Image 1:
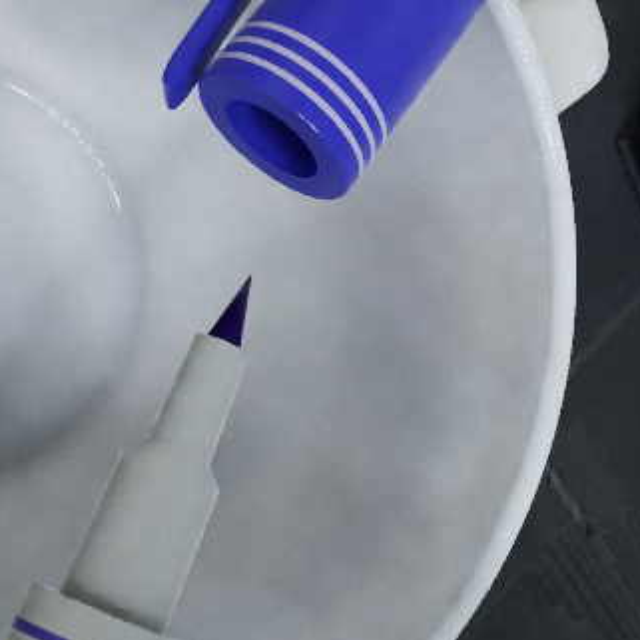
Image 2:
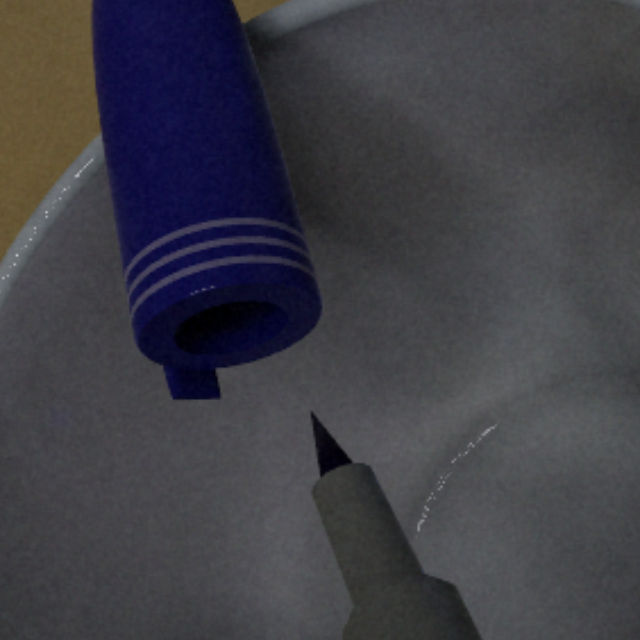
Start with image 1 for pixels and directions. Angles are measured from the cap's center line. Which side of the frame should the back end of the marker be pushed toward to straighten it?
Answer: Left
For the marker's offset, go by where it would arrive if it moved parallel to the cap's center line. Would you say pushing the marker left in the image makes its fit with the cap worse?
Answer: No
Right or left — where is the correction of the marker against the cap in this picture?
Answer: Left
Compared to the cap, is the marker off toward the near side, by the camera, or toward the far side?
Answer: Toward the far side, 1.6 mm.
